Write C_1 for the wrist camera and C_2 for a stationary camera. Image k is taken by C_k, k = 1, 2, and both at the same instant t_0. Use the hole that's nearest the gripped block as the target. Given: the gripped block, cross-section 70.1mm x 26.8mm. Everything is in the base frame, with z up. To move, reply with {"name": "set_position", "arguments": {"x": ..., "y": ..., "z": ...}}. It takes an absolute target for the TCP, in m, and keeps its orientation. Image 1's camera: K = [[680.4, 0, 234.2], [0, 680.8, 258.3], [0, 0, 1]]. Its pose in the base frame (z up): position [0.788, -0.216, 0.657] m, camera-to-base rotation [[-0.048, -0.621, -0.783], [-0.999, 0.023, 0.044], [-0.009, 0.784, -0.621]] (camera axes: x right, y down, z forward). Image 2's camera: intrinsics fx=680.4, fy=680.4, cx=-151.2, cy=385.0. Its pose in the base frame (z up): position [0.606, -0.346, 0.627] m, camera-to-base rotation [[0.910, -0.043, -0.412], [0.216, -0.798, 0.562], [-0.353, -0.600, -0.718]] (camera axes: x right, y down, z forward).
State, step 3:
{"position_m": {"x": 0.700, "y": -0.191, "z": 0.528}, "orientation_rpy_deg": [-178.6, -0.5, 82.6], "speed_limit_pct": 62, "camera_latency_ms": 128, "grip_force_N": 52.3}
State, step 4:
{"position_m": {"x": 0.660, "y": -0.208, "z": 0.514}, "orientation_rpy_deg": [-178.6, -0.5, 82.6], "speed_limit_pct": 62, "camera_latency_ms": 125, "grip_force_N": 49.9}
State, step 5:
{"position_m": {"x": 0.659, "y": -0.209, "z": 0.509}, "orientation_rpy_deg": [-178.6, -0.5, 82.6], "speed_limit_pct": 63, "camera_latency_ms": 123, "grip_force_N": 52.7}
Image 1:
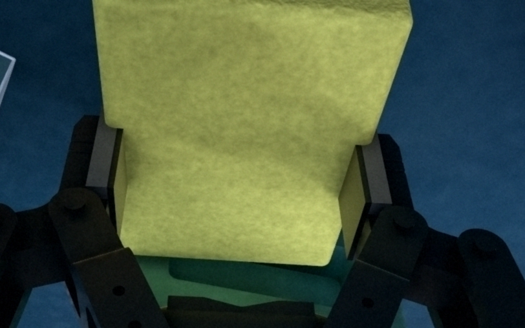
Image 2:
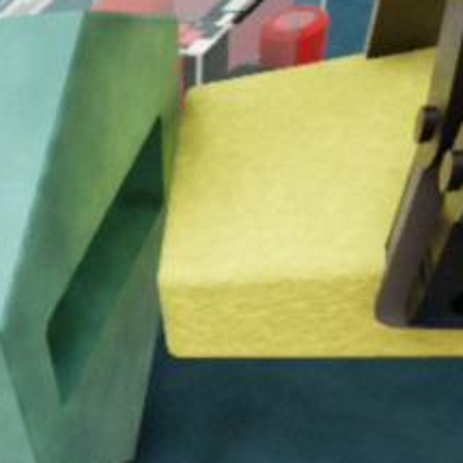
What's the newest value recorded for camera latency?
123 ms
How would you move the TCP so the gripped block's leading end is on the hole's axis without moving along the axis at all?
{"name": "set_position", "arguments": {"x": 0.653, "y": -0.227, "z": 0.512}}
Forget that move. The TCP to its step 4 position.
{"name": "set_position", "arguments": {"x": 0.660, "y": -0.208, "z": 0.514}}
